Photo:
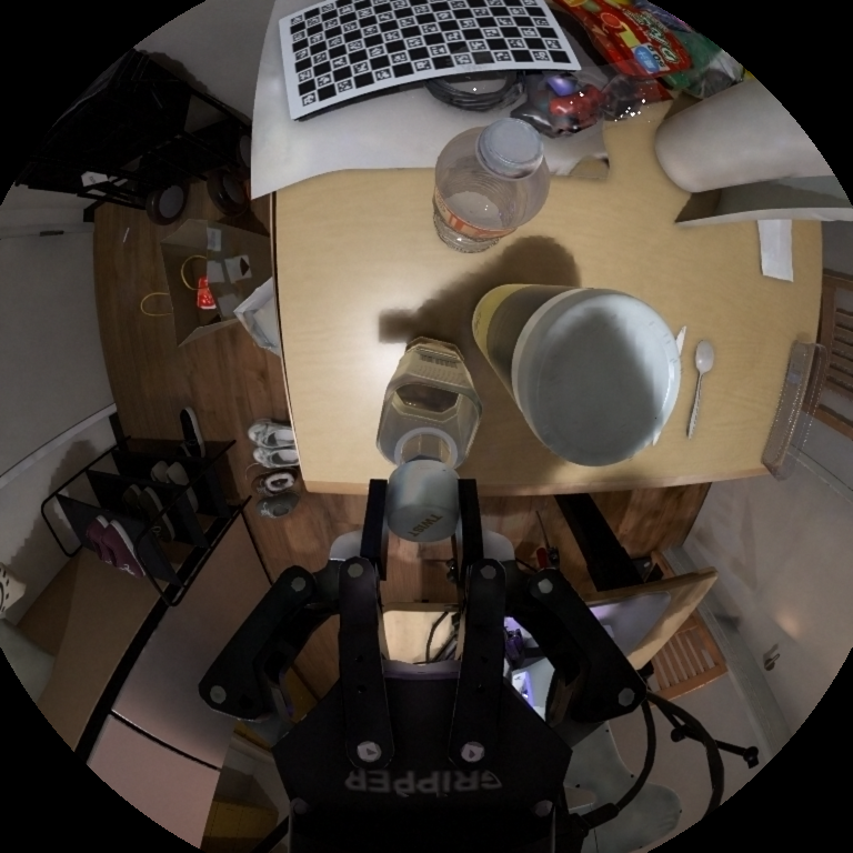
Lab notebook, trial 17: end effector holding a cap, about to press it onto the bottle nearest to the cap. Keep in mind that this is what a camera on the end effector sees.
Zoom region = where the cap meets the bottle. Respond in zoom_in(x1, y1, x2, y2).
zoom_in(340, 390, 480, 530)
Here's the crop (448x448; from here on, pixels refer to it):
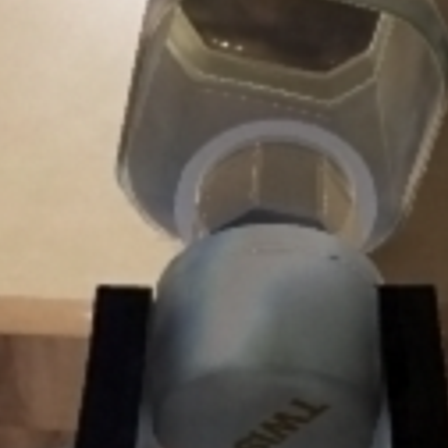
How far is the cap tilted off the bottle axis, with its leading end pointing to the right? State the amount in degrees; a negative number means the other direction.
-2
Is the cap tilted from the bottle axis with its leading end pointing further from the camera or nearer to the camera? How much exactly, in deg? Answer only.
Nearer, 16°
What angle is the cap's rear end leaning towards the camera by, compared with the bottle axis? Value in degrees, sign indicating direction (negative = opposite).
-16
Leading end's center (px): (270, 303)
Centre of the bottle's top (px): (271, 279)
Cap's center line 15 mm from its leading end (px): (268, 392)
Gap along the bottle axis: 6.3 mm
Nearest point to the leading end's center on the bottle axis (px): (270, 304)
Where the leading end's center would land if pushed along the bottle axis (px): (271, 278)
